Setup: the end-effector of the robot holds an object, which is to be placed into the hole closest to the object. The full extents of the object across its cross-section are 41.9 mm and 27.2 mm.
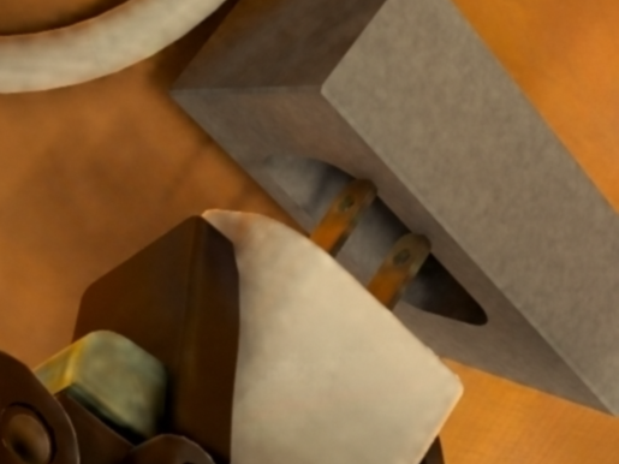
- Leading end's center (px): (393, 209)
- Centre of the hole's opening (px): (374, 241)
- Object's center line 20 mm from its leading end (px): (318, 323)
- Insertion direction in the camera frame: [0.60, -0.78, 0.16]
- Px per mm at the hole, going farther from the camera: 1.9
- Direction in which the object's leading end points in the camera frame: [0.57, -0.80, 0.19]

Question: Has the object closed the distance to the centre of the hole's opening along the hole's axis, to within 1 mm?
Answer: Yes
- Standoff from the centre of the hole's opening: 0.2 mm
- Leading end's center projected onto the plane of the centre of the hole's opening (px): (394, 208)
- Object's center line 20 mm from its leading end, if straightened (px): (313, 320)
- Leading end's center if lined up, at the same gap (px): (373, 242)

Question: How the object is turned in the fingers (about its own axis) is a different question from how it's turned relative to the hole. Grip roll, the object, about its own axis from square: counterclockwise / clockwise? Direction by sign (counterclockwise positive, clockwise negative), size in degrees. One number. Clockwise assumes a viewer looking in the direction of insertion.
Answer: 2

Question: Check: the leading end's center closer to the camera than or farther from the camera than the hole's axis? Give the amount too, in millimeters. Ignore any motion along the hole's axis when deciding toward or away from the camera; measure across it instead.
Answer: 18.7 mm closer

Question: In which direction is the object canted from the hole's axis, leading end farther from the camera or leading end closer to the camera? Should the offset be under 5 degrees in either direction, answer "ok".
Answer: ok

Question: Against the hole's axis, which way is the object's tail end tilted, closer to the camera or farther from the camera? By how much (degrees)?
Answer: 2 degrees closer

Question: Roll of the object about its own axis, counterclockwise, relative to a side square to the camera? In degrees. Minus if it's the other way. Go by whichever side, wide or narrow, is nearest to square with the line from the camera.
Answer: -34

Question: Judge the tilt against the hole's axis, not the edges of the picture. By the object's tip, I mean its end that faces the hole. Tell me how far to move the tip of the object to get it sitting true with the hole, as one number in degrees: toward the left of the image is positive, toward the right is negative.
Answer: -2°

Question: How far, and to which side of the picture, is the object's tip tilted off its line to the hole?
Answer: 2° to the left
